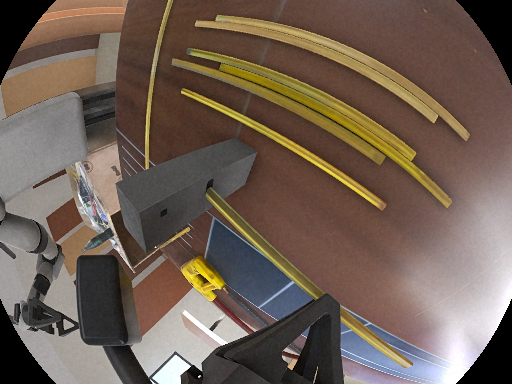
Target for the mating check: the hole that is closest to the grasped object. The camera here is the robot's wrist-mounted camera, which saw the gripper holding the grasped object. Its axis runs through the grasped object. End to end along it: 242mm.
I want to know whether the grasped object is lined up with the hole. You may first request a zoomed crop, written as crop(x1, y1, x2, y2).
crop(180, 150, 280, 250)
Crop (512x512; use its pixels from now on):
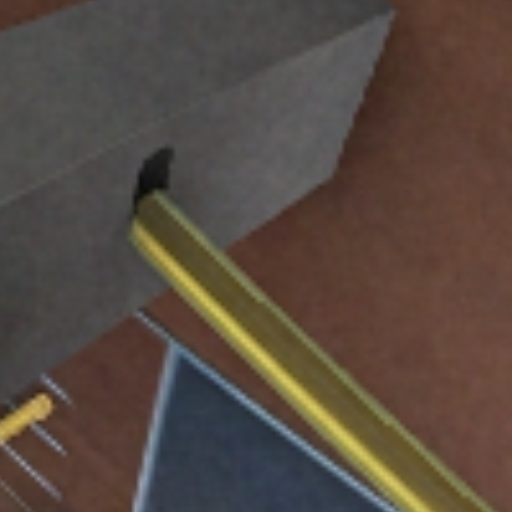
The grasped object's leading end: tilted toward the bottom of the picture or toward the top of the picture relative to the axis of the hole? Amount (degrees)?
up, 7°
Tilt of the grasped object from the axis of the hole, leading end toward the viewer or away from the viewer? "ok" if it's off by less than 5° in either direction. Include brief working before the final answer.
If it were straight, the grasped object would be seen about 65° from end-on
It's seen about 64° from end-on
Its back end leans 65 - 64 = 1° toward the viewer, so its leading end points away from the viewer
So: ok
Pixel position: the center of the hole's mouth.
(151, 184)
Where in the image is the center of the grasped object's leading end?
(144, 216)
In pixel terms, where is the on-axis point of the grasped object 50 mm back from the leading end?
(384, 454)
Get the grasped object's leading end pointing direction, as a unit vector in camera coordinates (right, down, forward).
[-0.72, -0.64, 0.27]
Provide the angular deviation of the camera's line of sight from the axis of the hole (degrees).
64°
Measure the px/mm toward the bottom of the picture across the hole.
6.7
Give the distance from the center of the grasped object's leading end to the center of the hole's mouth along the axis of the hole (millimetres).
1.3 mm
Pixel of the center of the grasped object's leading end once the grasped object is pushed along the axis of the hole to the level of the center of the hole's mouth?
(138, 211)
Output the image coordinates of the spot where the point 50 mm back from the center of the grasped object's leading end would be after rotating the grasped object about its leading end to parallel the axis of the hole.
(415, 418)
